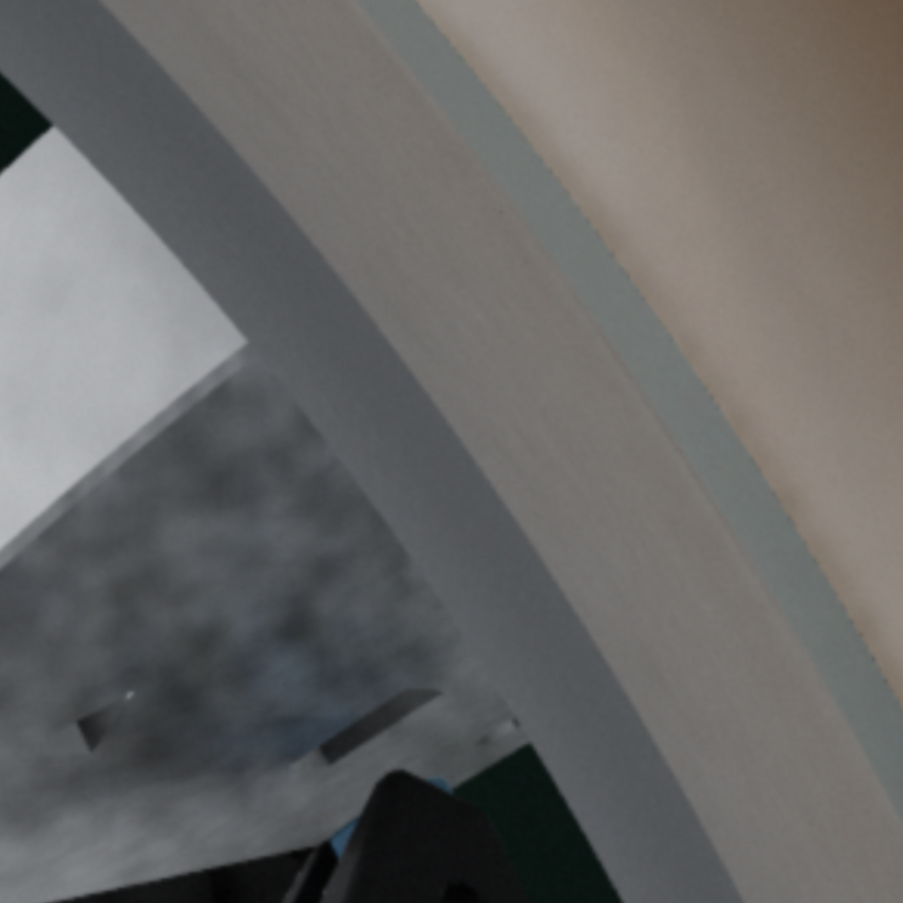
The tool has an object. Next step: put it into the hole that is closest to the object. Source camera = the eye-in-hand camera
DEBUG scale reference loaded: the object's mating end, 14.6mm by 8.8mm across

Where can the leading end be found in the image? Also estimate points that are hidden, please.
[382, 803]
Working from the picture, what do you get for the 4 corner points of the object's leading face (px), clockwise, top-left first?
[321, 836], [408, 777], [442, 770], [358, 827]
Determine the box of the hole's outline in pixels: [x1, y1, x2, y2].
[284, 688, 444, 769]
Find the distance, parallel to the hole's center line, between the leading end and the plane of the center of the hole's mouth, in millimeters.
9 mm
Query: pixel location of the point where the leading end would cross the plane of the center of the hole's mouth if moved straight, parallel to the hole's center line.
[347, 740]
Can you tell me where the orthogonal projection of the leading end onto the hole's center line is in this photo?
[400, 792]
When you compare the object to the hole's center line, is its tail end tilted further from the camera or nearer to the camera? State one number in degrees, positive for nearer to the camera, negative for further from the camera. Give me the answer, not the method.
1
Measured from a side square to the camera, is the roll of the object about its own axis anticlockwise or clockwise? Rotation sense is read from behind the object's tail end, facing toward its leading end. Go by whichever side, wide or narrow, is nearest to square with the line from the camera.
Anticlockwise
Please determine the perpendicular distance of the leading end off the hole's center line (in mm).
3
